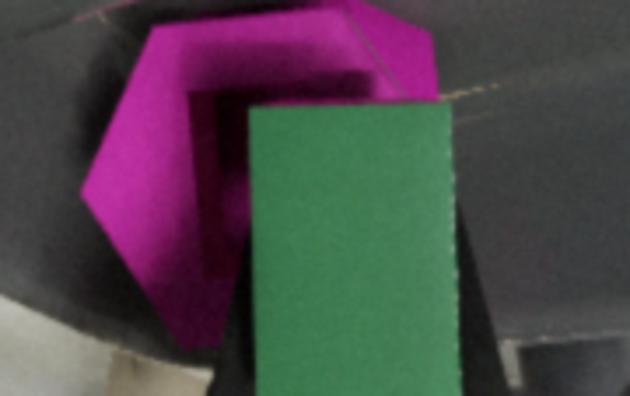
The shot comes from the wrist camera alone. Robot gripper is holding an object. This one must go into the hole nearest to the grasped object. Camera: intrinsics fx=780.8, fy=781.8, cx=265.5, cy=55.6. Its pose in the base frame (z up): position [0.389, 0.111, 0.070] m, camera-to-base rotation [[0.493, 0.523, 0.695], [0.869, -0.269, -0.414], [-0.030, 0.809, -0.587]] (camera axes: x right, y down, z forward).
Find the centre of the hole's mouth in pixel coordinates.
[257, 179]
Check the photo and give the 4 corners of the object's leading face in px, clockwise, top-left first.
[279, 100], [428, 96], [436, 321], [285, 319]
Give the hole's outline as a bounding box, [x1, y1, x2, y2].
[186, 79, 330, 278]
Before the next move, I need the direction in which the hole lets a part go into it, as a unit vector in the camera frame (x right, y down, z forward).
[0.18, 0.02, 0.98]
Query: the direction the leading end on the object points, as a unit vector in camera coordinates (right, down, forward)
[0.13, 0.03, 0.99]
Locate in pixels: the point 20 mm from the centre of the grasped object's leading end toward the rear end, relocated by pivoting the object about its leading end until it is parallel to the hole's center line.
[347, 232]
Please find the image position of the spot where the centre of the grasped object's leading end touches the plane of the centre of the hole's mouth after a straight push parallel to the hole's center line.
[363, 190]
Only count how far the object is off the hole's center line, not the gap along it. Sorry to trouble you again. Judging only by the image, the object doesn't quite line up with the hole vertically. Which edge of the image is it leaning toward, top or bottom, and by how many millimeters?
Bottom, 1 mm
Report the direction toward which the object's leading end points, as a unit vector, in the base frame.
[0.77, -0.31, -0.56]
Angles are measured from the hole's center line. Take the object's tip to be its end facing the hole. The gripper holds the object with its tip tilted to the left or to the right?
The tip is tilted to the left.
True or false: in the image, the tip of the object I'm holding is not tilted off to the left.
False
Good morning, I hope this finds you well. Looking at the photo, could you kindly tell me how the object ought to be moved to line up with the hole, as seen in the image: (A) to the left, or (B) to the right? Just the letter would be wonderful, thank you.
A
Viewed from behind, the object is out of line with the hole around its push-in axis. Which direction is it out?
Clockwise
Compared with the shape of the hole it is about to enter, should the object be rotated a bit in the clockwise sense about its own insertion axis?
No
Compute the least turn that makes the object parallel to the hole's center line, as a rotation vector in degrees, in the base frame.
[2, 0, 3]
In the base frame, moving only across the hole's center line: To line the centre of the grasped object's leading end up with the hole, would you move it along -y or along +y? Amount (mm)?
20 mm -y
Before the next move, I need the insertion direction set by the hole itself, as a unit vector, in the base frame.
[0.78, -0.25, -0.57]
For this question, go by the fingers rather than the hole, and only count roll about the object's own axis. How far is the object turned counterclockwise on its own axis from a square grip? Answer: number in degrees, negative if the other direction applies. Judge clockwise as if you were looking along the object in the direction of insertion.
1
